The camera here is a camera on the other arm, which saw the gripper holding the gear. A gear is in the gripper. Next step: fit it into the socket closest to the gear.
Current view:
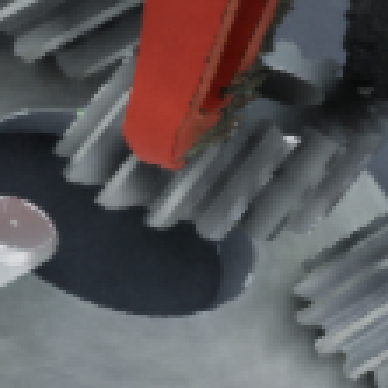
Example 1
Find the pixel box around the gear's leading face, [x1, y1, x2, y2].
[54, 120, 326, 243]
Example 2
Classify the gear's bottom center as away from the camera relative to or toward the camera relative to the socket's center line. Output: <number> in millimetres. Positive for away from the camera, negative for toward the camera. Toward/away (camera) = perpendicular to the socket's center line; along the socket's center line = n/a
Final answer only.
+0.8
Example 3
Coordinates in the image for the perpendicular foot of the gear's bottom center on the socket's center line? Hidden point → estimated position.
(189, 174)
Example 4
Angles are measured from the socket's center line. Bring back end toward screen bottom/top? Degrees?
Toward screen bottom, 20°
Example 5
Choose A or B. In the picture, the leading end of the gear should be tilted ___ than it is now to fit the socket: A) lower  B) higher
B
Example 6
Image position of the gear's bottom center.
(201, 180)
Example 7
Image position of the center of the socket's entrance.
(125, 211)
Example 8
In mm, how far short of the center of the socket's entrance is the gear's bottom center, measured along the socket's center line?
13.2 mm
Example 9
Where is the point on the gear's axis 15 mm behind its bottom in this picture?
(246, 123)
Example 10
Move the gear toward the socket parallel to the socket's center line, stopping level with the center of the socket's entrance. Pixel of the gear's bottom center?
(137, 217)
